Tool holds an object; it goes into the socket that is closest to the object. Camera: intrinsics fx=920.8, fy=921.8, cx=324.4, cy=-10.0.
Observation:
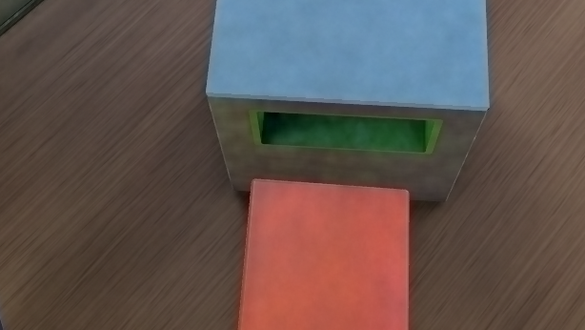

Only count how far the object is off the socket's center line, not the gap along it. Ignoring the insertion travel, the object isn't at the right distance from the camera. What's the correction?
Move it farther from the camera.
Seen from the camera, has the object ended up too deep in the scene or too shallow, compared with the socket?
Too shallow
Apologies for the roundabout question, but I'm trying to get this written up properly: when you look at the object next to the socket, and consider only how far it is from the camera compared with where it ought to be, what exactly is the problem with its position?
It's too close to the camera
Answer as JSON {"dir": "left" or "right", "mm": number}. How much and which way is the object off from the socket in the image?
{"dir": "left", "mm": 3}
